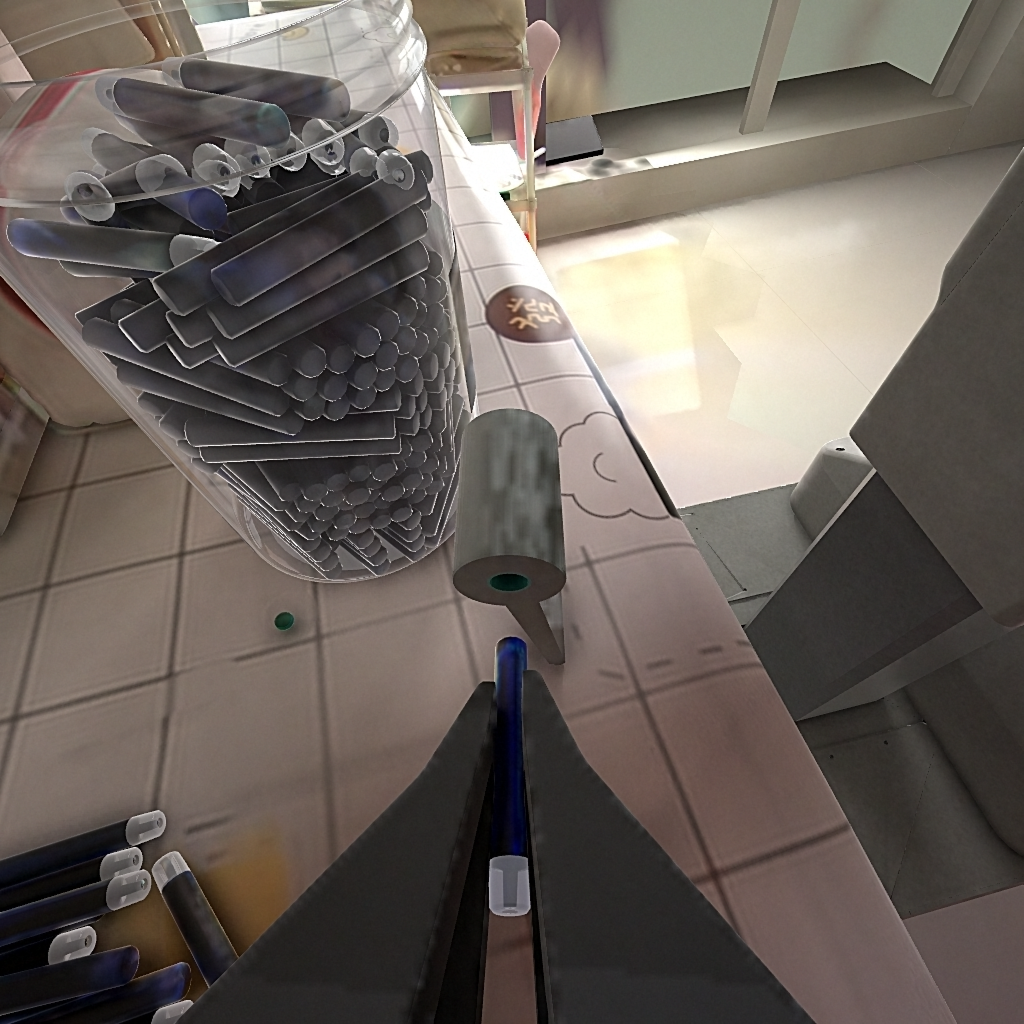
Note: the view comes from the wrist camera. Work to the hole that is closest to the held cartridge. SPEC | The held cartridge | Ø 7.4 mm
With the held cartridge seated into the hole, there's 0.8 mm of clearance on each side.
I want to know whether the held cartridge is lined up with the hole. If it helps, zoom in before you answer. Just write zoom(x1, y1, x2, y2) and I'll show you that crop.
zoom(360, 520, 620, 780)
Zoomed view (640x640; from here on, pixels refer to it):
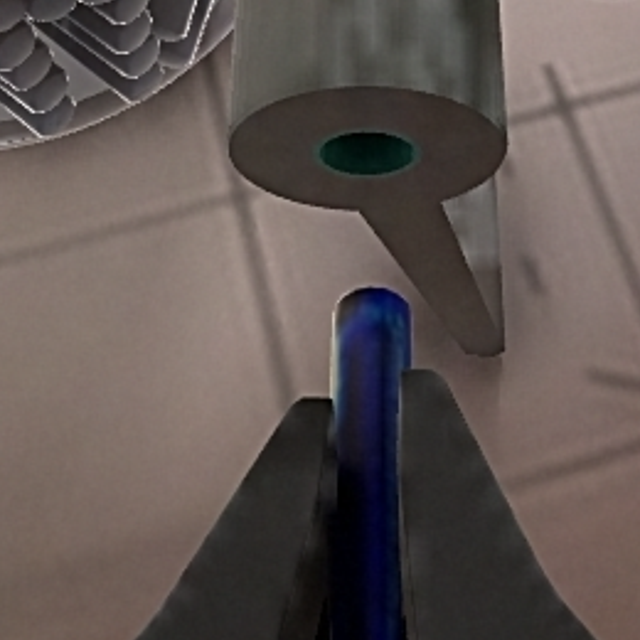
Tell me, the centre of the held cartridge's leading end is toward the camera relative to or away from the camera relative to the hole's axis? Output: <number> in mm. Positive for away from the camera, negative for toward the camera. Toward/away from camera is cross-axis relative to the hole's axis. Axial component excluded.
8.6
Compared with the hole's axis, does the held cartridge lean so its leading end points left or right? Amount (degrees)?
0°
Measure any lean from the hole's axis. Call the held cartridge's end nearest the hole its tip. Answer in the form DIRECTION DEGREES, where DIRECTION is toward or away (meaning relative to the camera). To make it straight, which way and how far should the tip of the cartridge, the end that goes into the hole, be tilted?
toward 14
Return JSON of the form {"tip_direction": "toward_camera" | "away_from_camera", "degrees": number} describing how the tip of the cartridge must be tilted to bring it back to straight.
{"tip_direction": "toward_camera", "degrees": 14}
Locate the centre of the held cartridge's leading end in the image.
[372, 306]
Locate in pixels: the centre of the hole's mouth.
[367, 154]
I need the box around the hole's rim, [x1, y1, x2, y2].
[319, 131, 415, 175]
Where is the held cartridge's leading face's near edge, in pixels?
[372, 282]
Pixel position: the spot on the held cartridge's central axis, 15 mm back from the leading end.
[371, 454]
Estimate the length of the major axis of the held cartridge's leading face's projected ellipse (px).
79 px
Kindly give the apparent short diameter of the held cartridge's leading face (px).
46 px
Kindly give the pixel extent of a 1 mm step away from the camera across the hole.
4.8
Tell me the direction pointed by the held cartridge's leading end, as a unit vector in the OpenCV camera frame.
[0.00, -0.66, 0.75]
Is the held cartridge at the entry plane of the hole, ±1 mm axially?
No
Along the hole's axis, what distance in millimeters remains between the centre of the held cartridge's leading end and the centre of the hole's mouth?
11.7 mm
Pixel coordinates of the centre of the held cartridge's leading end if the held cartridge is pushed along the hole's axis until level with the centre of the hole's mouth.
[372, 192]
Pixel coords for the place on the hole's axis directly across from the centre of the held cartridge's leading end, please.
[366, 272]
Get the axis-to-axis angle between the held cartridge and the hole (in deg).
14°
